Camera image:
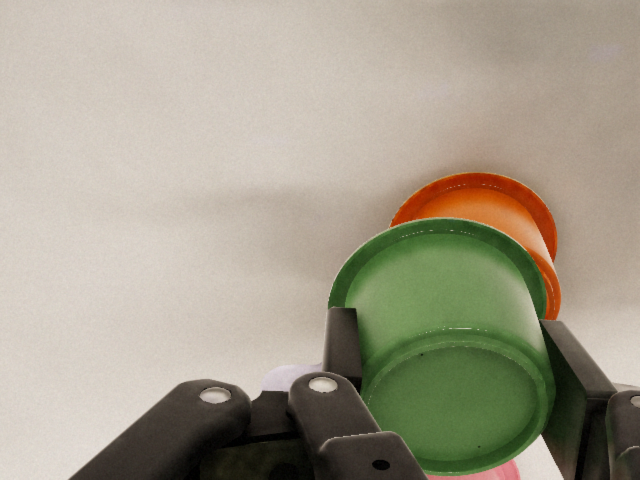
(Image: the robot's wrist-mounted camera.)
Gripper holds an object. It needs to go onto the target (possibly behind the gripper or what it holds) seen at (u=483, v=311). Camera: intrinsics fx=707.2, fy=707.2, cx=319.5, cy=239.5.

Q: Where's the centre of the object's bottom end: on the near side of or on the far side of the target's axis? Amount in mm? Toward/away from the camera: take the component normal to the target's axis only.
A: 7 mm to the near side

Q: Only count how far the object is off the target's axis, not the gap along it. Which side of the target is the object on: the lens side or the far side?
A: the lens side

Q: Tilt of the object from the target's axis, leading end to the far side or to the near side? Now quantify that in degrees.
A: 1.2° to the near side
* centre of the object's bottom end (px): [435, 308]
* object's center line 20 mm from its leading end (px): [444, 360]
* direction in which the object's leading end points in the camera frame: [0.03, -0.52, 0.85]
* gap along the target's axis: 5 mm
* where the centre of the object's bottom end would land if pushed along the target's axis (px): [433, 296]
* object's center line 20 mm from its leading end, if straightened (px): [441, 359]
